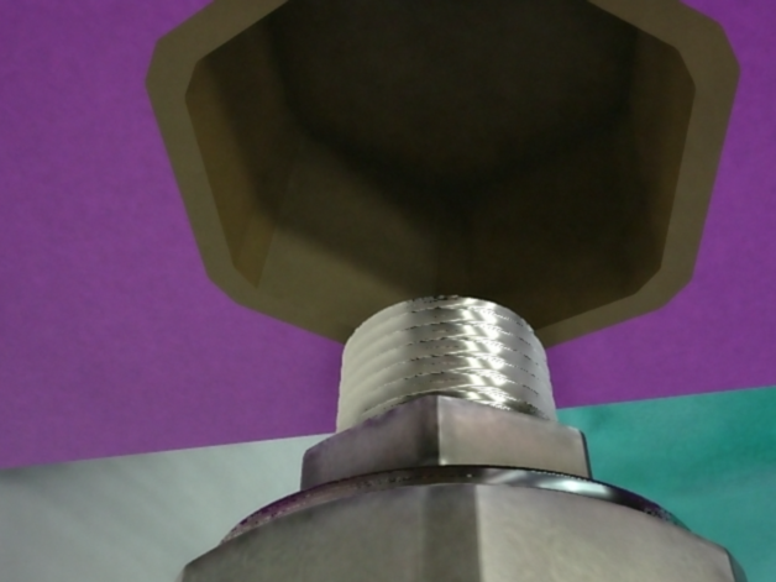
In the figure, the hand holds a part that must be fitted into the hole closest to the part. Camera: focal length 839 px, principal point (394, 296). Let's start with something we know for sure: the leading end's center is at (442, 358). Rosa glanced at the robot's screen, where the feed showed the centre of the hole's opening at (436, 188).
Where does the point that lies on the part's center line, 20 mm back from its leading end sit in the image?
(451, 550)
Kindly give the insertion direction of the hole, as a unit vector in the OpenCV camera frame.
[0.09, -0.71, 0.70]
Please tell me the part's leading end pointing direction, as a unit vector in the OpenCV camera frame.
[0.00, -0.74, 0.67]
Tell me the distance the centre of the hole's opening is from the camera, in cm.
7.7 cm
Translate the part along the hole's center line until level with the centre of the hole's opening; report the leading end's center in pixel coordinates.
(446, 309)
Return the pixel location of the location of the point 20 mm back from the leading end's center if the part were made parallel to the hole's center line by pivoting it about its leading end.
(430, 544)
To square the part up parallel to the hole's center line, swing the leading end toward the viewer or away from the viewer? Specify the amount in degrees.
away, 2.5 degrees
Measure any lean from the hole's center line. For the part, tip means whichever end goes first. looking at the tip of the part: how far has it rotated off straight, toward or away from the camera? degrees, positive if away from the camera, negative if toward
-2.5°
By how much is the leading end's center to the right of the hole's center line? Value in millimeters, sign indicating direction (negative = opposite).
1.9
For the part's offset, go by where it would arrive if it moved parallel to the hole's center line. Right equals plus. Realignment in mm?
-1.9 mm
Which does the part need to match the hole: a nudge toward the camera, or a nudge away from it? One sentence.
It needs a nudge toward the camera.
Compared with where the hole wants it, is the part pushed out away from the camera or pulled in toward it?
Pushed out
